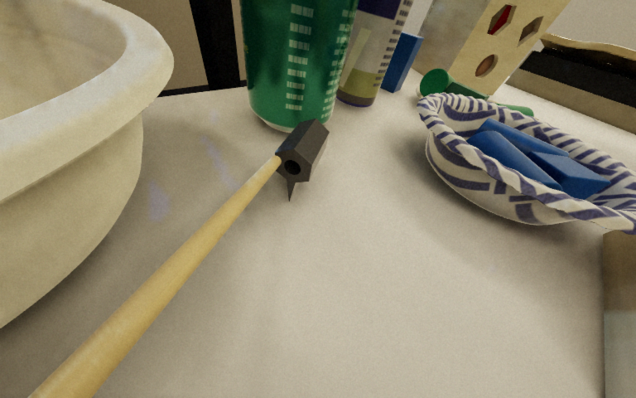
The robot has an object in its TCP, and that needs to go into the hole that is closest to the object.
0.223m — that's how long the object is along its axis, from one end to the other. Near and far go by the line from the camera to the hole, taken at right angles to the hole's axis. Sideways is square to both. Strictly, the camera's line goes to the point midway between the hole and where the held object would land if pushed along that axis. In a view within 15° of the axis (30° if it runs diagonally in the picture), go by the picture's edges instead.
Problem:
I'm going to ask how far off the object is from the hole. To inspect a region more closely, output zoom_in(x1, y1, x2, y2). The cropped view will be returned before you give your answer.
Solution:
zoom_in(220, 100, 320, 200)
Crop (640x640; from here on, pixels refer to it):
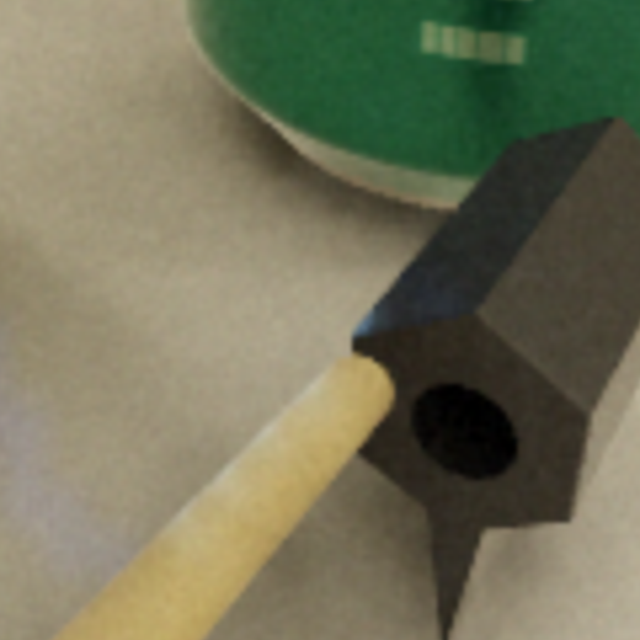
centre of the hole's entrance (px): [464, 433]
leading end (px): [361, 386]
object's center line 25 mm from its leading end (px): [195, 569]
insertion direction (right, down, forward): [0.28, -0.69, 0.67]
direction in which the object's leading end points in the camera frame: [0.12, -0.52, 0.85]
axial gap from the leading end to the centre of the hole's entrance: 3.3 mm
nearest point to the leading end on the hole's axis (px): [445, 461]
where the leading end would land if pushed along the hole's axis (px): [382, 359]
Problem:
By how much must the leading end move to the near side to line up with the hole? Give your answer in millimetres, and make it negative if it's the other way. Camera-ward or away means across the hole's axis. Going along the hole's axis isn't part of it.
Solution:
-1.0
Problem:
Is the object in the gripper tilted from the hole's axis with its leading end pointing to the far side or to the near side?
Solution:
far side
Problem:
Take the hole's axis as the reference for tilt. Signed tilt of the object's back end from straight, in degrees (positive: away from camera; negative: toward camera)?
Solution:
-17°
